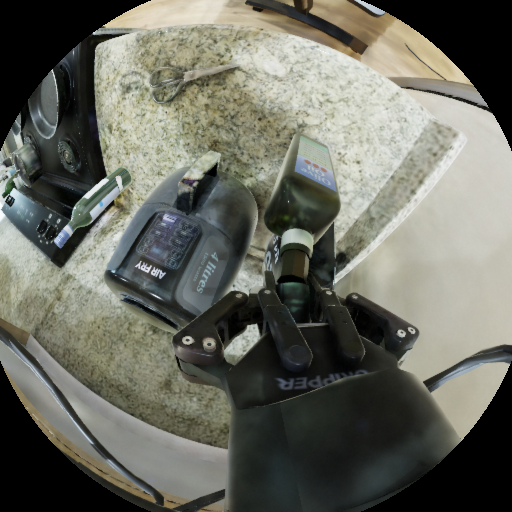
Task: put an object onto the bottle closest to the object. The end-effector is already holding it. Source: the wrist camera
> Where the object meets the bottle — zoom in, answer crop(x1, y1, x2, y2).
crop(250, 260, 350, 360)
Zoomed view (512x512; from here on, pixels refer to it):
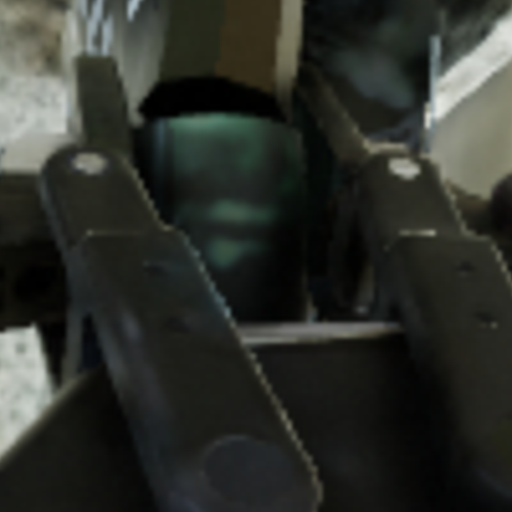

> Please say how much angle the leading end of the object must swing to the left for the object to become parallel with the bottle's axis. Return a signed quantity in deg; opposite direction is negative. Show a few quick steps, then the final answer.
Leading end at (206, 144)
20 mm back along its center line: (208, 268)
If it were straight, that would be at (187, 257)
The difference has a component of 23.3 px to the right
At about 6.57 px/mm, that's 23.3 / 6.57 = 3.5 mm
Its back end leans asin(3.5 / 20) = 10° that way, so its leading end points to the left
Final answer: -10

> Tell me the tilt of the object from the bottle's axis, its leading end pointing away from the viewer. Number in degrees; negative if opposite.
-14

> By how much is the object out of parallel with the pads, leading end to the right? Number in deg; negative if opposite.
0

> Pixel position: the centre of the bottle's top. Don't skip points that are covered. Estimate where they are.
(212, 118)

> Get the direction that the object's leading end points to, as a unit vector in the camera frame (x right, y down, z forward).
[0.04, -0.90, 0.44]

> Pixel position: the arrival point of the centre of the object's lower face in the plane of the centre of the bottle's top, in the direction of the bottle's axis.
(210, 118)
